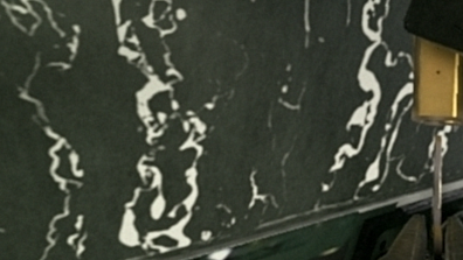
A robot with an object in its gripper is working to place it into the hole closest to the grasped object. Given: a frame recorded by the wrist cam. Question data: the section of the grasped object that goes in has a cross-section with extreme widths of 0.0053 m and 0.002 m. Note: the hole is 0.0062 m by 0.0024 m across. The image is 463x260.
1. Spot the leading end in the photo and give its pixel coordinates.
[438, 135]
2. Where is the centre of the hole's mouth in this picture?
[440, 122]
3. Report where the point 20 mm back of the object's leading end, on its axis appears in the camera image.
[436, 206]
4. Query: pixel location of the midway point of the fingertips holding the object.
[434, 209]
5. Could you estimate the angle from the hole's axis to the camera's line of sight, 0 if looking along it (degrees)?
88
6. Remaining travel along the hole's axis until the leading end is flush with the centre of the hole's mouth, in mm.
4 mm
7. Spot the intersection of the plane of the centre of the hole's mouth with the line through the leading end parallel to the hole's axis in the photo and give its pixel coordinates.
[438, 122]
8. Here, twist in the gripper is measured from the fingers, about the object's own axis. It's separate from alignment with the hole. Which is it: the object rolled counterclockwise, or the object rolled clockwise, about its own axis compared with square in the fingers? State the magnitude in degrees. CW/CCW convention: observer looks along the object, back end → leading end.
Unclear from this view: somewhere between 25° clockwise and 5° counterclockwise. I'd look again from closer, or from another side.
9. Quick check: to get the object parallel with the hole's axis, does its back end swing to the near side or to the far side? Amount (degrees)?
2° to the far side
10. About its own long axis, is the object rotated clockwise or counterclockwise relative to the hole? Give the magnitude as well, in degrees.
Unclear from this view: somewhere between 31° clockwise and 1° clockwise. A closer look or another angle would help.
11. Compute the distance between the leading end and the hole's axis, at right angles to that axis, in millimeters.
1
